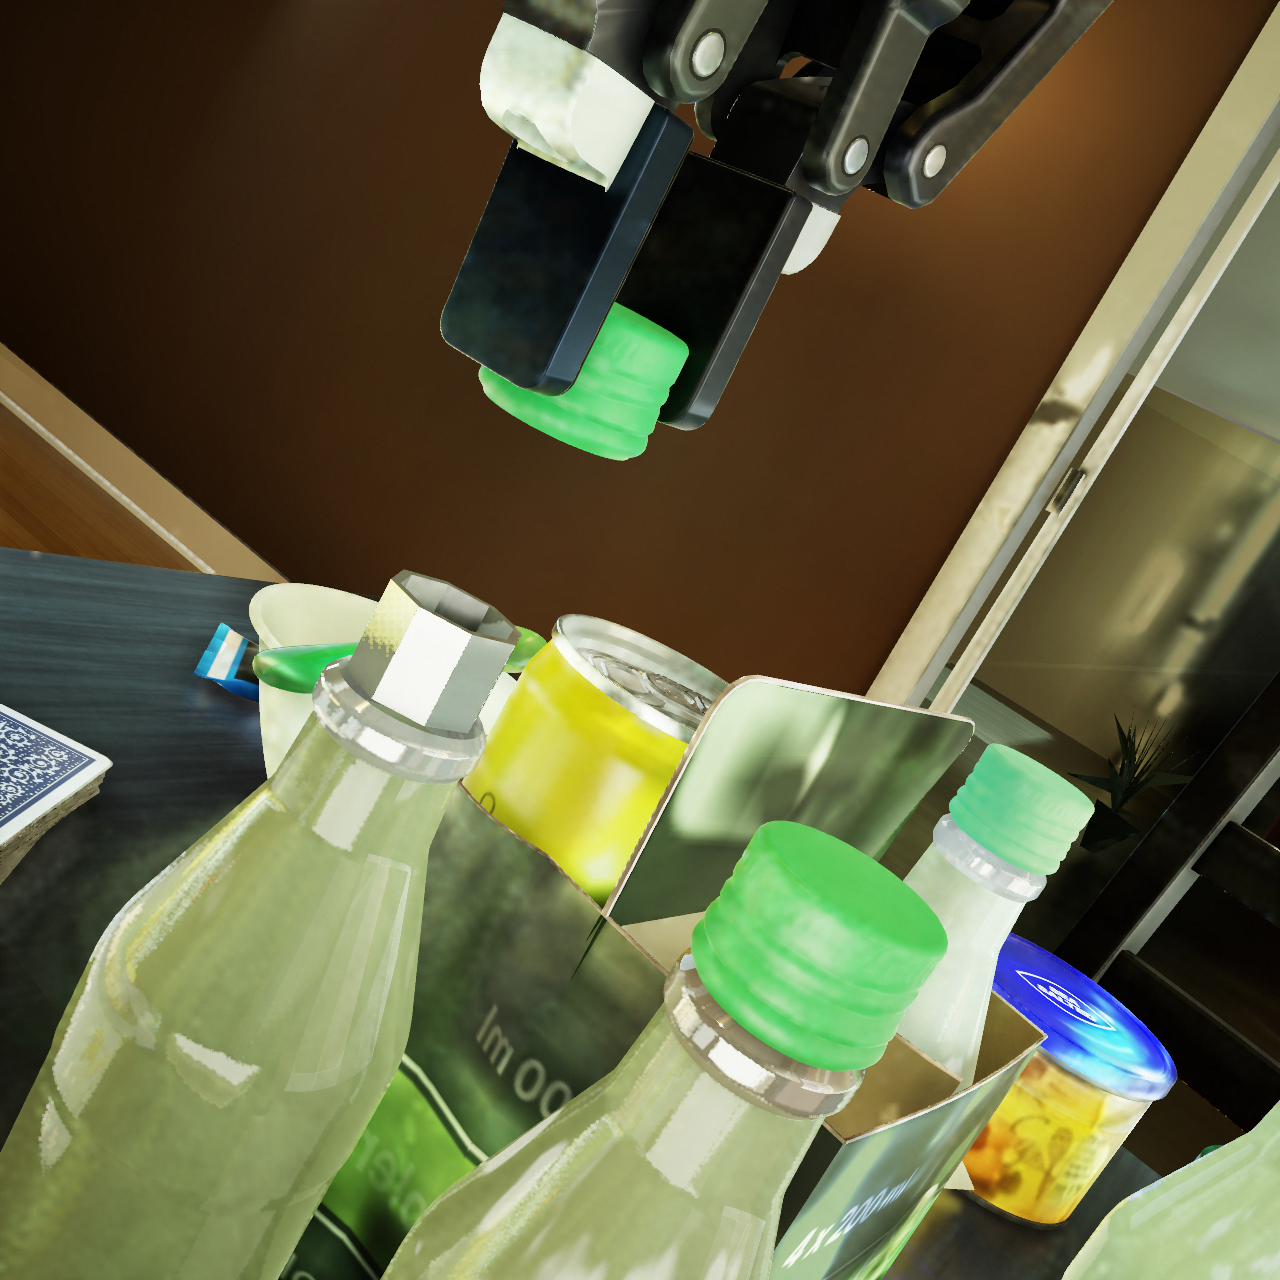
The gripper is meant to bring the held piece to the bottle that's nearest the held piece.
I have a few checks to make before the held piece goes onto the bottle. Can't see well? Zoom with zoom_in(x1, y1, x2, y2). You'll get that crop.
zoom_in(250, 270, 730, 750)
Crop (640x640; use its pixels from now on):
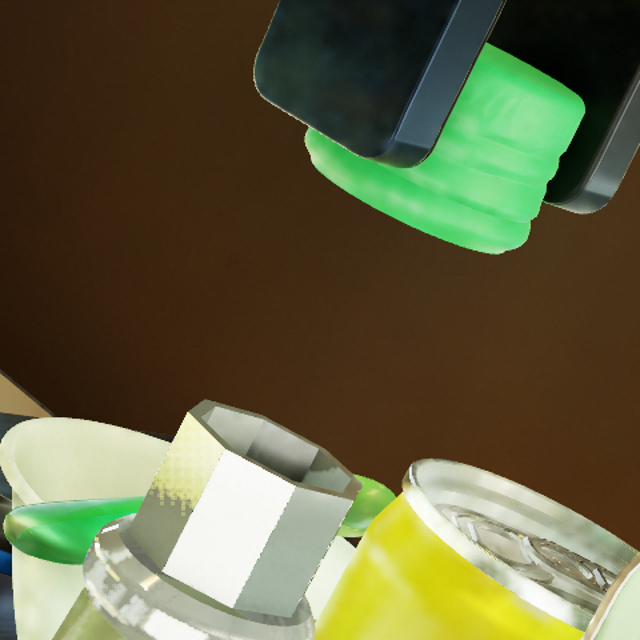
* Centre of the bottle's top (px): (278, 449)
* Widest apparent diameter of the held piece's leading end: 238 px
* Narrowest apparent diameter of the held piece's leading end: 40 px
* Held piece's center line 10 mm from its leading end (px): (448, 119)
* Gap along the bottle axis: 28.1 mm
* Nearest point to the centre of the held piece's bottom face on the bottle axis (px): (401, 211)
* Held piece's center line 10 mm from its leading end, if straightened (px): (452, 120)
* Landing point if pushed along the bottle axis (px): (292, 428)
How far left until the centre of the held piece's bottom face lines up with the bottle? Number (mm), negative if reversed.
0.3
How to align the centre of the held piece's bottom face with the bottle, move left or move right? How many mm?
Left, 0.3 mm
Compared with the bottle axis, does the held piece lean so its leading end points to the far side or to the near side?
Far side
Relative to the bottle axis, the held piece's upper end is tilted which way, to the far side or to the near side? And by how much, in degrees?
Near side, 4 degrees
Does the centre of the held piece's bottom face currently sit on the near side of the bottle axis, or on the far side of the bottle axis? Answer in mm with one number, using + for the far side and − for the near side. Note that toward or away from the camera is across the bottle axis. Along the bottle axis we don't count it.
10.5
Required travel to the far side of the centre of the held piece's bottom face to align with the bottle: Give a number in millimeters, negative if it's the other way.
-10.5
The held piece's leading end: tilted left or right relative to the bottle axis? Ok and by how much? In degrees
Right, 3 degrees
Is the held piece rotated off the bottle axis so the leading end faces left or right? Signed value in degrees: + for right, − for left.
3
